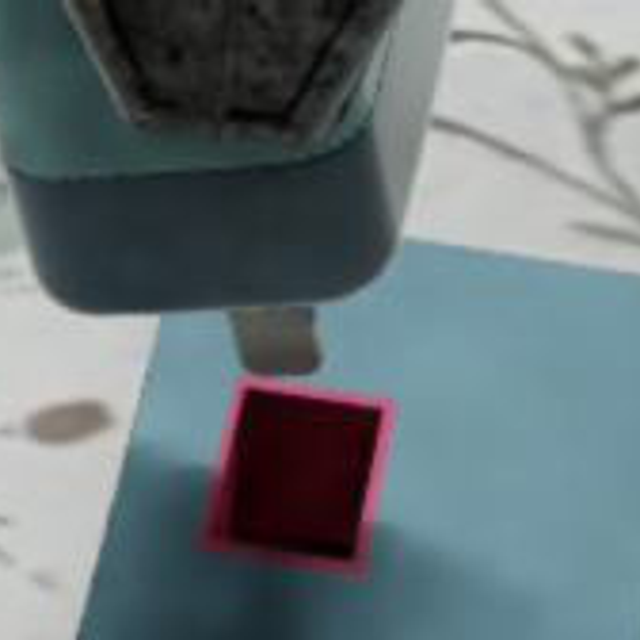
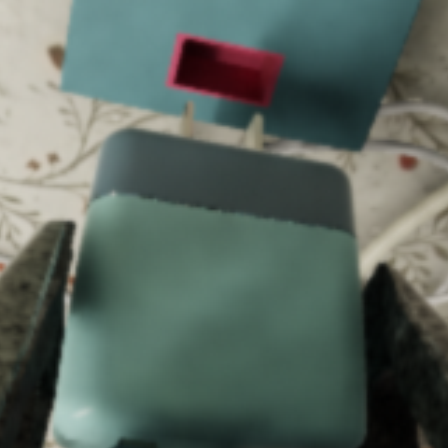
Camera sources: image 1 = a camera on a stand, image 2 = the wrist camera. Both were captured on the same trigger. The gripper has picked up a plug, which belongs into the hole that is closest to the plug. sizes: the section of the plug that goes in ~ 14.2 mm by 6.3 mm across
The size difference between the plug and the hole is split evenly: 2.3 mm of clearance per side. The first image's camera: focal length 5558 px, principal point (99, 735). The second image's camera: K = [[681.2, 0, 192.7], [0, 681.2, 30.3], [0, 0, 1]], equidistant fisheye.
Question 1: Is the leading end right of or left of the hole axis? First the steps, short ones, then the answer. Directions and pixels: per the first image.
Leading end at (300, 318), hole at (297, 472)
Gap along the axis ≈ 14.2 mm
Pushed straight in, it lands at (283, 468)
Its miss has a component of 14.6 px left
Scale that way ≈ 13.13 px/mm
Offset = 14.6 / 13.13 = 1.1 mm
Answer: left
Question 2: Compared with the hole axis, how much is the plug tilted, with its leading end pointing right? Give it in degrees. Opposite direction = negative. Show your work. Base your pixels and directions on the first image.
Leading end at (300, 318)
10 mm back along its center line: (274, 212)
If it were straight, that would be at (313, 209)
The difference has a component of 38.5 px left
At about 13.64 px/mm, that's 38.5 / 13.64 = 2.8 mm
Its tail end leans asin(2.8 / 10) = 16° that way, so its leading end points right
Answer: +16
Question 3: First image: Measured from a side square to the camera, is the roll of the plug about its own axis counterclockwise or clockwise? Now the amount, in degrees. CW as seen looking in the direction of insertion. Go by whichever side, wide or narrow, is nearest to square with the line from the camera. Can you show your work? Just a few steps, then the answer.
Across its leading end, its midline runs from (260, 321) to (340, 316)
Square to the camera, that would run from (260, 329) to (340, 308)
So it's rolled about 18° clockwise
Answer: clockwise, 18 degrees
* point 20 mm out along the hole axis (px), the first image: (322, 260)
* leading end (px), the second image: (220, 114)
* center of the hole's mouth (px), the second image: (224, 71)
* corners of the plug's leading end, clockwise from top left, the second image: (186, 96), (262, 110), (253, 131), (179, 117)
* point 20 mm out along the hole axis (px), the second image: (223, 127)
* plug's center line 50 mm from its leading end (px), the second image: (206, 378)
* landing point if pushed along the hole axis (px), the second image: (222, 75)
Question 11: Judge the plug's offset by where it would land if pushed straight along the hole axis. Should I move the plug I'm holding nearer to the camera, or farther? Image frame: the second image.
I should move it nearer.
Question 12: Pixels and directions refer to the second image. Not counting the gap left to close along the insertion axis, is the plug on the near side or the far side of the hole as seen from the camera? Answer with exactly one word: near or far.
far
